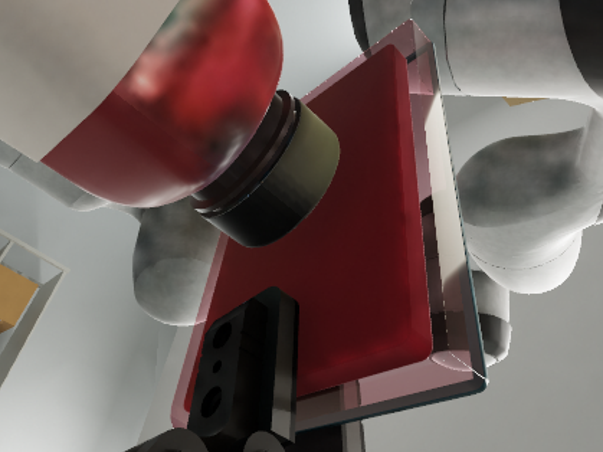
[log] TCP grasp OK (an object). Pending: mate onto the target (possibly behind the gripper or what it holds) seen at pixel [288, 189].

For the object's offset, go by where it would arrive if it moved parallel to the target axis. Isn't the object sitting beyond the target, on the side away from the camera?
Yes
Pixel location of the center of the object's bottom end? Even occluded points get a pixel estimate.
(302, 199)
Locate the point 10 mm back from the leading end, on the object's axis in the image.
(324, 217)
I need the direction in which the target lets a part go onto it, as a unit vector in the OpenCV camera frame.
[-0.70, -0.57, -0.43]
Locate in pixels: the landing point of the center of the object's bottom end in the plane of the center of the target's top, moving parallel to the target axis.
(287, 186)
